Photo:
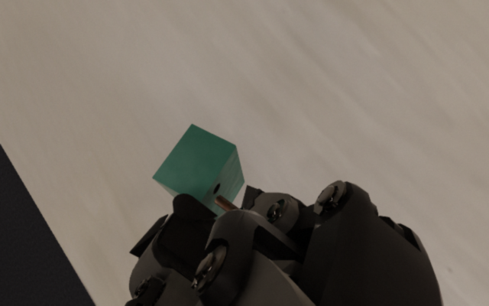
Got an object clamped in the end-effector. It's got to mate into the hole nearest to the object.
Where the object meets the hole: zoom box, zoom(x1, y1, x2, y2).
zoom(170, 150, 270, 250)
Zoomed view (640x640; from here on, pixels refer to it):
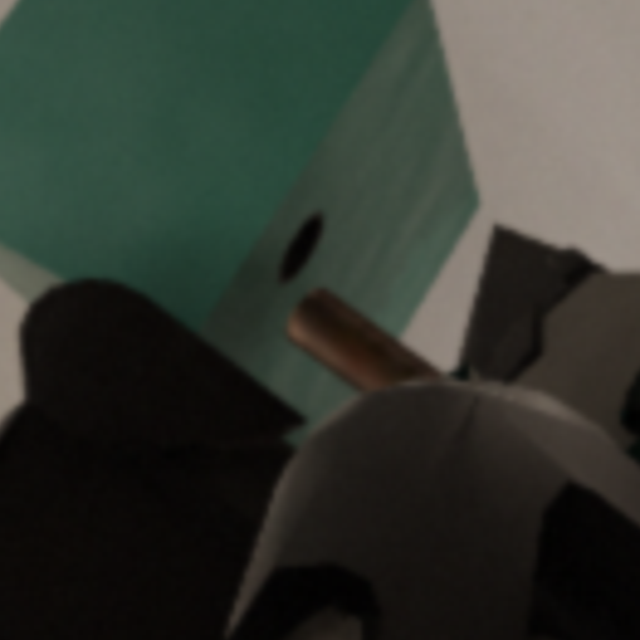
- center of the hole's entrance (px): (301, 247)
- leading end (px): (301, 309)
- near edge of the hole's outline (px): (292, 242)
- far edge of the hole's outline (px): (310, 253)
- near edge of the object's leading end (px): (294, 306)
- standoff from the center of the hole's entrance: 3 mm
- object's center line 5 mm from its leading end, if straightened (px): (356, 341)
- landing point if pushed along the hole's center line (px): (272, 293)
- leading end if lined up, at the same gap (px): (330, 264)
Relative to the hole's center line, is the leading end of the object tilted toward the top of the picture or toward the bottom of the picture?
up
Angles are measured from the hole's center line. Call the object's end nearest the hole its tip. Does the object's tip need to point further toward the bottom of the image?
Yes
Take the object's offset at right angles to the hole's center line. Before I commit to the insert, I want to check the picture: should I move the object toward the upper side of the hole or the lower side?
Move it toward the upper side in the picture.
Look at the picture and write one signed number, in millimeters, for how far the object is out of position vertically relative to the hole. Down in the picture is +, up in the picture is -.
+4 mm
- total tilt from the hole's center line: 7°
